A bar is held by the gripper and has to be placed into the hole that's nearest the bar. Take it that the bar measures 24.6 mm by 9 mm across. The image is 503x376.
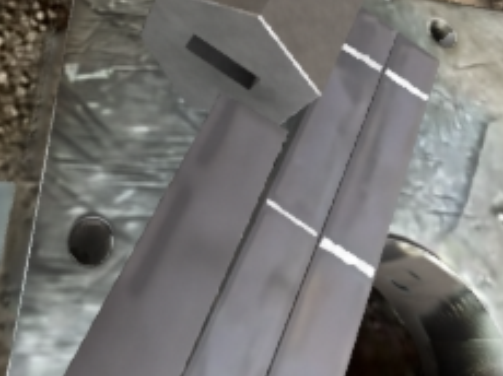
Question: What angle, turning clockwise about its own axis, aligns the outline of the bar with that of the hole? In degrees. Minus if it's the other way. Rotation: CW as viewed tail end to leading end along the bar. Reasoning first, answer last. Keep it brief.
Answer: Across its leading end, its midline runs from (218, 96) to (284, 134)
Matched to the hole, that would run from (219, 94) to (283, 136)
So it's rolled about 7° counterclockwise
=> 7
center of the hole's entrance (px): (221, 62)
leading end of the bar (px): (251, 115)
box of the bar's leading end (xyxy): [215, 91, 289, 139]
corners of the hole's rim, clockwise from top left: (193, 33), (261, 78), (249, 90), (184, 47)
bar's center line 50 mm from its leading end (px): (176, 266)
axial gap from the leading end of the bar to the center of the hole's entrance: 11.7 mm
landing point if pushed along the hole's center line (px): (266, 87)
